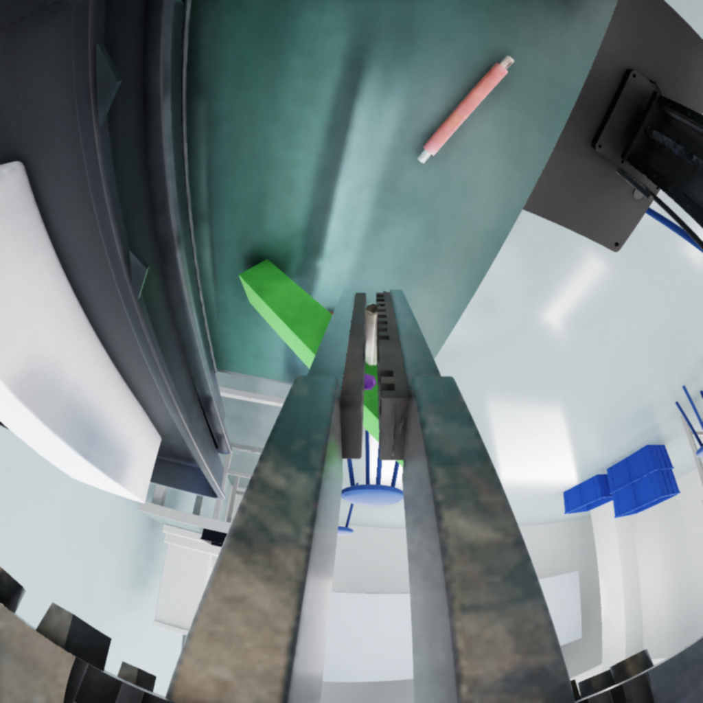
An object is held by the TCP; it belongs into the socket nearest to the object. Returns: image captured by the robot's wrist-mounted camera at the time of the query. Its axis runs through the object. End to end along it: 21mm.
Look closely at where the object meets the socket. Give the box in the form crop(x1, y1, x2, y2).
crop(310, 290, 430, 410)
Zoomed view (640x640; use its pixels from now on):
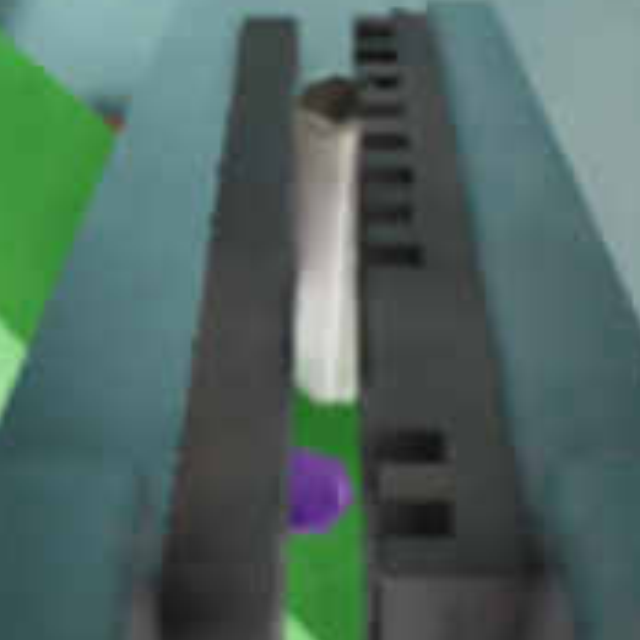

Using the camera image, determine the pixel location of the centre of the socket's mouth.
[300, 492]

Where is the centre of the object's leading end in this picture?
[332, 375]

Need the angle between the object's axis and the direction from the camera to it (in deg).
37

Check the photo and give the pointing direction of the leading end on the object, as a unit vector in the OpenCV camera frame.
[0.04, 0.62, 0.78]

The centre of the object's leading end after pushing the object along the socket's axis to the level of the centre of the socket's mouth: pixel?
[337, 438]

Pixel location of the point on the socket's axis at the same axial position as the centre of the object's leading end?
[293, 431]

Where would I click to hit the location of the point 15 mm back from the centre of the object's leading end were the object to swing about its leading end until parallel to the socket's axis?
[314, 186]

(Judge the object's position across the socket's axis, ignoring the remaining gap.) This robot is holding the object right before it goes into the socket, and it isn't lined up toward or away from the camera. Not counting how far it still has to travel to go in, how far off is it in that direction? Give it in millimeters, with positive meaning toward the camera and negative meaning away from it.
-3.5 mm

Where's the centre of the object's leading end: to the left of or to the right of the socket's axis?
Right

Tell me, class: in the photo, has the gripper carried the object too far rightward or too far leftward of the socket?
It has carried it too far rightward.

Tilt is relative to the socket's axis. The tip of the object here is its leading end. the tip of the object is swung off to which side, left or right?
left

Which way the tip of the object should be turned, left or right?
It should be turned to the right.
